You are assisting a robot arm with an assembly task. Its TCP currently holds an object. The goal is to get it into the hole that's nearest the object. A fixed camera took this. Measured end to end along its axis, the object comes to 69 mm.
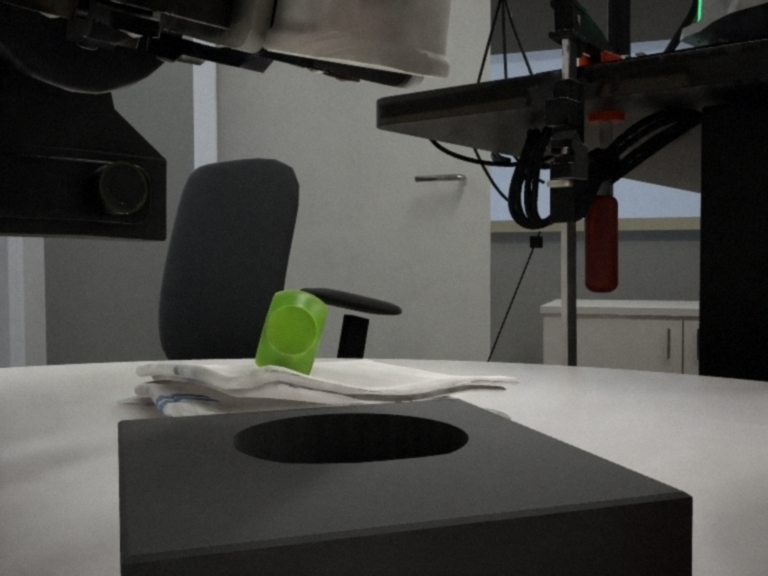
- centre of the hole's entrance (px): (350, 436)
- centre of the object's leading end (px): (348, 65)
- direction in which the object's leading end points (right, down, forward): [-0.17, 0.95, 0.25]
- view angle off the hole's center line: 77.3°
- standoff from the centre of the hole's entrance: 77 mm
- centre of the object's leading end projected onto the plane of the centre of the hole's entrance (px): (350, 408)
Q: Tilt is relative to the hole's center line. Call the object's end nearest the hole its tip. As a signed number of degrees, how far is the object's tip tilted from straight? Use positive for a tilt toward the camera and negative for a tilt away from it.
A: -13.0°
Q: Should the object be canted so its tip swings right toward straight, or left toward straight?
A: Right
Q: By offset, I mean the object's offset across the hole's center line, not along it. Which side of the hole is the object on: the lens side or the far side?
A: the far side
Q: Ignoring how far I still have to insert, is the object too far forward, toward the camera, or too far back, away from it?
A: It's too far back.
